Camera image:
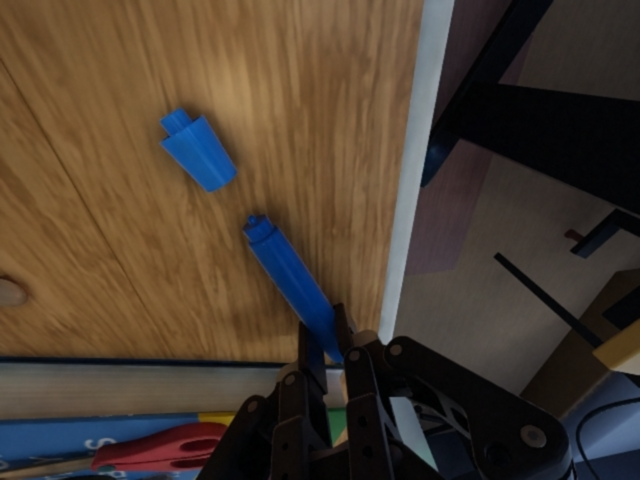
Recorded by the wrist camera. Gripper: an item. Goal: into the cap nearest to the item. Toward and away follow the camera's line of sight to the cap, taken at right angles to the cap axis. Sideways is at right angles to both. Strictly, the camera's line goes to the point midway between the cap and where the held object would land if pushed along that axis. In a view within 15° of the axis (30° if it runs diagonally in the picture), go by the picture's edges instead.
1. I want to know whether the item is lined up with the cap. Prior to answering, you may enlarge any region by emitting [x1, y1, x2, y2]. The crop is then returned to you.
[150, 120, 330, 300]
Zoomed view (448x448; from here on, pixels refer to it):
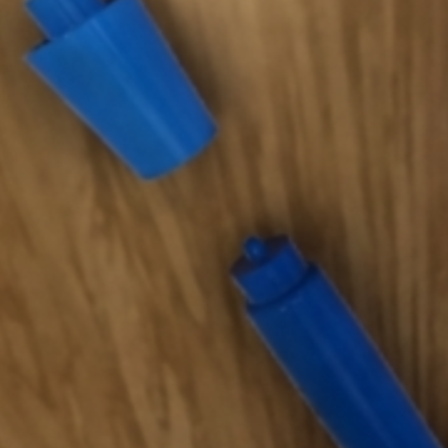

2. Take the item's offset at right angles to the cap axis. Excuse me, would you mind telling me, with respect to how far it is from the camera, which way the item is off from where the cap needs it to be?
Too far from the camera

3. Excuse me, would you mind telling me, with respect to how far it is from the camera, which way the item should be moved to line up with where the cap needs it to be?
Nearer the camera

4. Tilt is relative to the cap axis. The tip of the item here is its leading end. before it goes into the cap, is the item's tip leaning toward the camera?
no

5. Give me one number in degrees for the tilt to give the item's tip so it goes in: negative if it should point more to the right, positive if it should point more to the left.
+3°

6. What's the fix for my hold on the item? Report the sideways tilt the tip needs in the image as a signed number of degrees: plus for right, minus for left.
-3°

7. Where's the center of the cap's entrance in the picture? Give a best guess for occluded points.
(180, 152)

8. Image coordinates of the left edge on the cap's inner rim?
(145, 176)

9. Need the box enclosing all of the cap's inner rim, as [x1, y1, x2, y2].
[145, 128, 214, 177]

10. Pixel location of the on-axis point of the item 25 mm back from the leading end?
(319, 342)

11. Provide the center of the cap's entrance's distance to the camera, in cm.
11.5 cm

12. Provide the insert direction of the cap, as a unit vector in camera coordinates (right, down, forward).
[-0.44, -0.70, -0.55]

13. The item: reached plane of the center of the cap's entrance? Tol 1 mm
no

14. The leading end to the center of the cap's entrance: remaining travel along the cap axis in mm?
19.3 mm

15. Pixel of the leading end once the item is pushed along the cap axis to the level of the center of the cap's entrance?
(177, 147)

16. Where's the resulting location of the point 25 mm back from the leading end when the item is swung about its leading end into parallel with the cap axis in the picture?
(321, 333)
